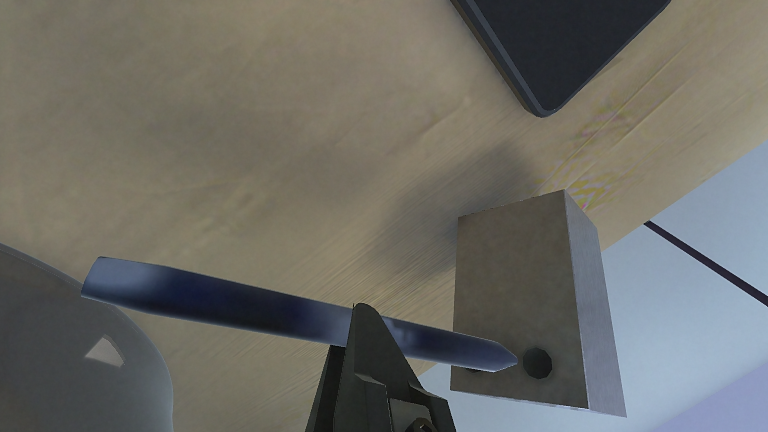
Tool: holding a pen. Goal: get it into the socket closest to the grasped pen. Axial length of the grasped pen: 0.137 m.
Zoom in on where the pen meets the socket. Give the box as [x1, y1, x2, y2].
[430, 280, 580, 430]
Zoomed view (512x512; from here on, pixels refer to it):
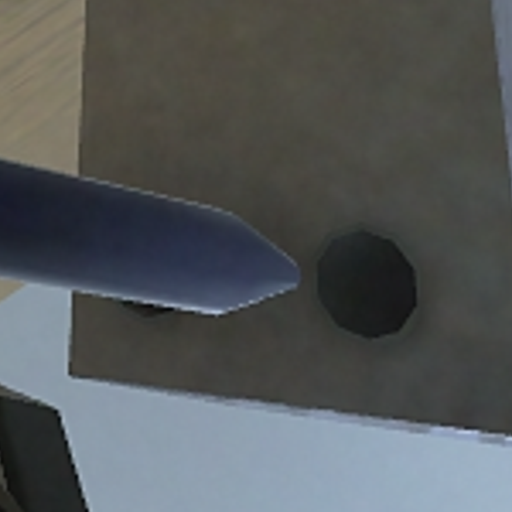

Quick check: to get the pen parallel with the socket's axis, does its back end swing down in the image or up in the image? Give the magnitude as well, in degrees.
Up, 5°

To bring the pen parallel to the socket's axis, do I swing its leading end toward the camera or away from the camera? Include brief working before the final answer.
Leading end at (288, 274)
30 mm back along its center line: (101, 236)
If it were straight, that would be at (150, 228)
The difference has a component of 50.1 px away from the camera
At about 8.64 px/mm, that's 50.1 / 8.64 = 5.8 mm
Its back end leans asin(5.8 / 30) = 11° that way, so its leading end points toward the camera
So: Away

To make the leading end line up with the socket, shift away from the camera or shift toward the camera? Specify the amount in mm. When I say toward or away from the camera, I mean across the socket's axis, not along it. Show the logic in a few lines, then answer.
Leading end at (288, 274), socket at (365, 283)
Gap along the axis ≈ 16.7 mm
Pushed straight in, it lands at (351, 295)
Its miss has a component of 11.7 px away from the camera
Scale that way ≈ 8.38 px/mm
Offset = 11.7 / 8.38 = 1.4 mm
So: Toward, 1.4 mm
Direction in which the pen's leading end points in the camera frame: [0.83, 0.32, 0.45]
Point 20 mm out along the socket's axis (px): (290, 257)
